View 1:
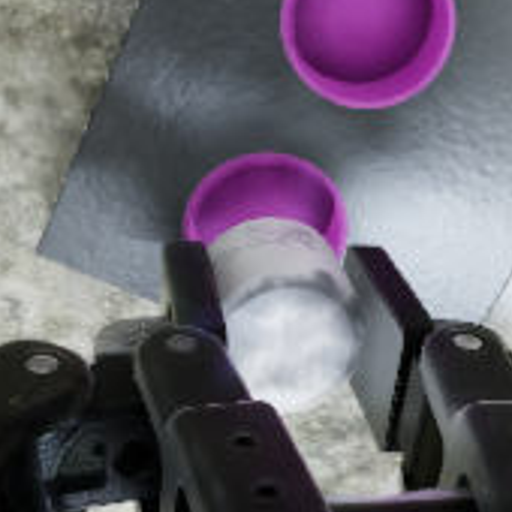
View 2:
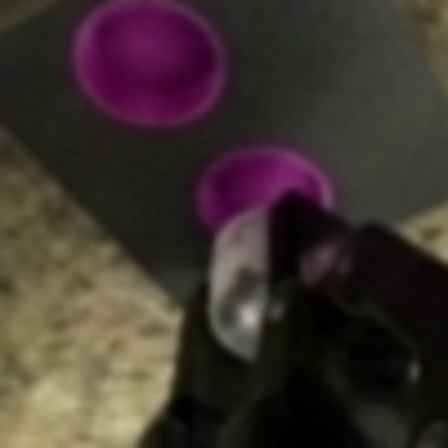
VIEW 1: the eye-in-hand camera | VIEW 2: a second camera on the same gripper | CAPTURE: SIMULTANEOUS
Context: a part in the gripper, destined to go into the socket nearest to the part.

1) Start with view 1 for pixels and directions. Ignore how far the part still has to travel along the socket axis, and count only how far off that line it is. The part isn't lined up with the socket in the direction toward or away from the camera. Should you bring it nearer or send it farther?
Nearer
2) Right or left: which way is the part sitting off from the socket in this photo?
left
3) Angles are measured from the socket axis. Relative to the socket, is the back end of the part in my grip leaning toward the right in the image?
Yes
